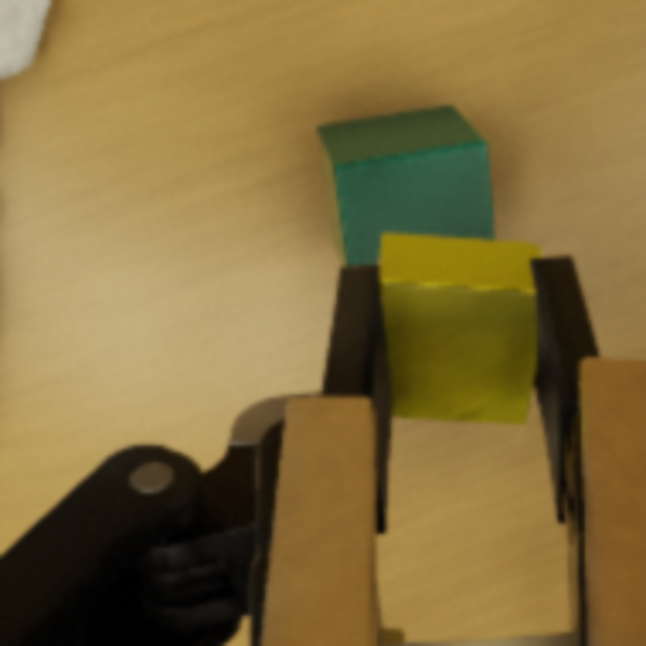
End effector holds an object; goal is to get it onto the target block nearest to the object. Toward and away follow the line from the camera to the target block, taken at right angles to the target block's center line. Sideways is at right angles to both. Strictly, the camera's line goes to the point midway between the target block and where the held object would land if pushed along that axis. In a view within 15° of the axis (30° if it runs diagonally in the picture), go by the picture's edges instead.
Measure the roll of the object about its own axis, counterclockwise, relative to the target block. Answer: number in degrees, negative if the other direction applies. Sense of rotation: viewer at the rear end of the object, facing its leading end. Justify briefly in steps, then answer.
Across its leading end, its midline runs from (375, 299) to (528, 309)
Matched to the target block, that would run from (375, 311) to (529, 297)
So it's rolled about 10° clockwise
=> -10
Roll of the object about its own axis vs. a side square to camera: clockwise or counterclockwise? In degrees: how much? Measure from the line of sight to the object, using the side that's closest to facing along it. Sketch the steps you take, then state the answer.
Across its leading end, its midline runs from (375, 299) to (528, 309)
Square to the camera, that would run from (375, 311) to (529, 297)
So it's rolled about 11° clockwise
=> Clockwise, 11°
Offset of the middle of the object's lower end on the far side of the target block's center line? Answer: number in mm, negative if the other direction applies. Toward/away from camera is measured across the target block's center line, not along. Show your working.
Leading end at (452, 304), target block at (419, 221)
Gap along the axis ≈ 26.8 mm
Pushed straight on, it lands at (419, 243)
Its miss has a component of 19.3 px away from the camera
Scale that way ≈ 4.81 px/mm
Offset = 19.3 / 4.81 = 4.0 mm
=> 4.0
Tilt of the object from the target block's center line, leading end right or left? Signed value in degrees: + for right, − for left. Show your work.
Leading end at (452, 304)
10 mm back along its center line: (455, 339)
If it were straight, that would be at (467, 331)
The difference has a component of 13.9 px left
At about 6.34 px/mm, that's 13.9 / 6.34 = 2.2 mm
Its rear end leans asin(2.2 / 10) = 13° that way, so its leading end points right
=> 13
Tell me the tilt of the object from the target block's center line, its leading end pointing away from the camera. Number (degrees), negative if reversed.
-2
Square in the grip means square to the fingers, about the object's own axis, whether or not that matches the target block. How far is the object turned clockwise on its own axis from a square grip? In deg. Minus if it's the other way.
10
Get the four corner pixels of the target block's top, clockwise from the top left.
(332, 165), (488, 139), (499, 273), (351, 301)
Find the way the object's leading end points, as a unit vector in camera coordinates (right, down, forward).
[-0.03, -0.47, 0.88]
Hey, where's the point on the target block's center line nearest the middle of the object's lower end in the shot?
(452, 280)
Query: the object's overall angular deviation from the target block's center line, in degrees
13°
